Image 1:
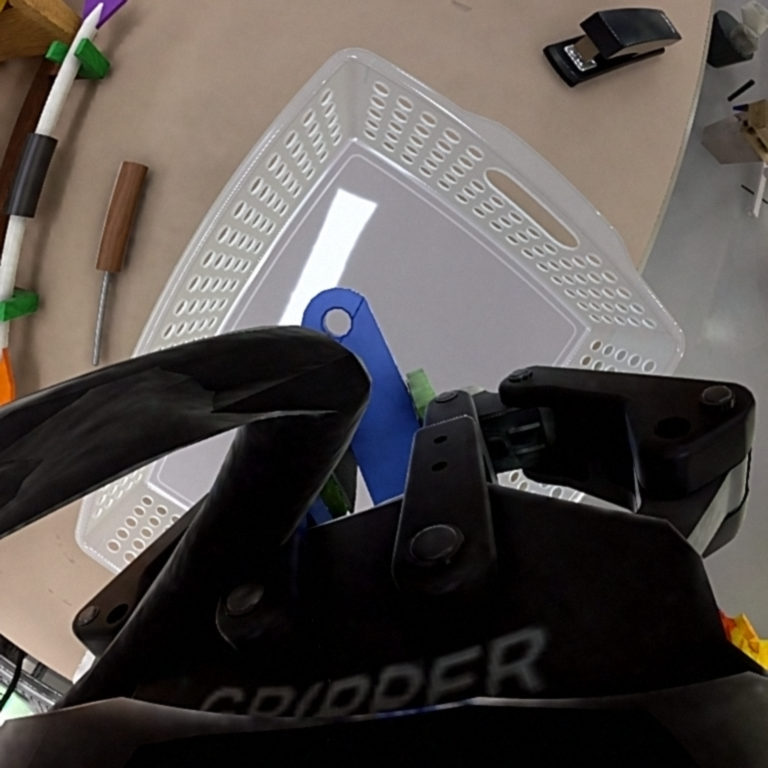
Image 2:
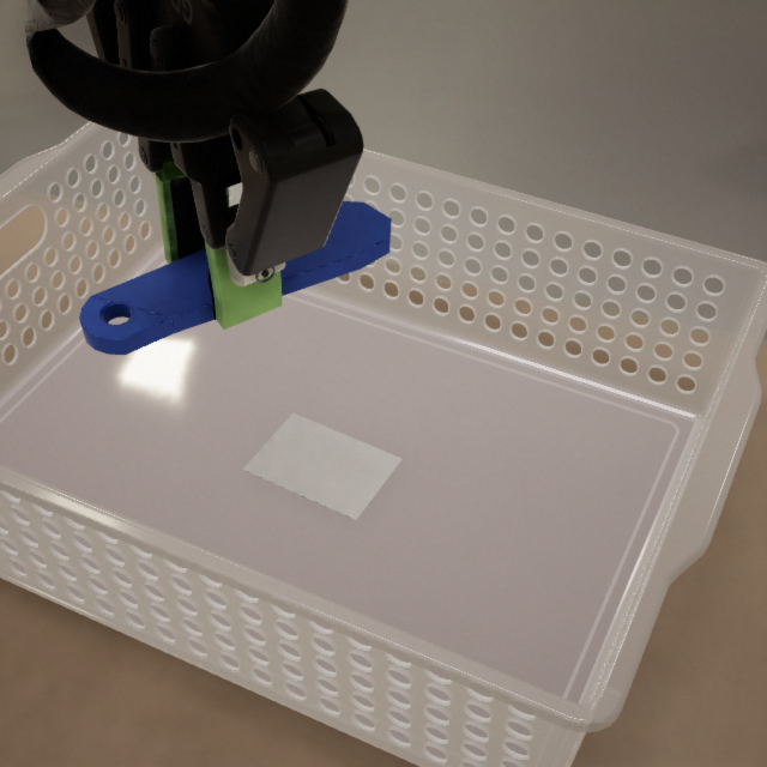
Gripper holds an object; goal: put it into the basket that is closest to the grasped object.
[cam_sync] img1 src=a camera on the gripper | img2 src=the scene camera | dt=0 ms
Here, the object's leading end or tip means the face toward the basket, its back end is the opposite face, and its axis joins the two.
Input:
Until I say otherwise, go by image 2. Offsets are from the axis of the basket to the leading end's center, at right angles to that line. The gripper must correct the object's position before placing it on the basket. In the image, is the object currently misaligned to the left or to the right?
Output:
To the left
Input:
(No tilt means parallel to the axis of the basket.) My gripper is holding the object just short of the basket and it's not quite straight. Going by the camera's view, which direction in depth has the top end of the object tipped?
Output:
Toward the camera
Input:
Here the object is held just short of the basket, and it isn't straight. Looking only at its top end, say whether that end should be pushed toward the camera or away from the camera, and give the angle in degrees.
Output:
Away from the camera, 5°
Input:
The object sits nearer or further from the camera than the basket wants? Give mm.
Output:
Further, 7.8 mm.
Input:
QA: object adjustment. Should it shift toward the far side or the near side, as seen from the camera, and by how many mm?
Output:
Near side, 7.8 mm
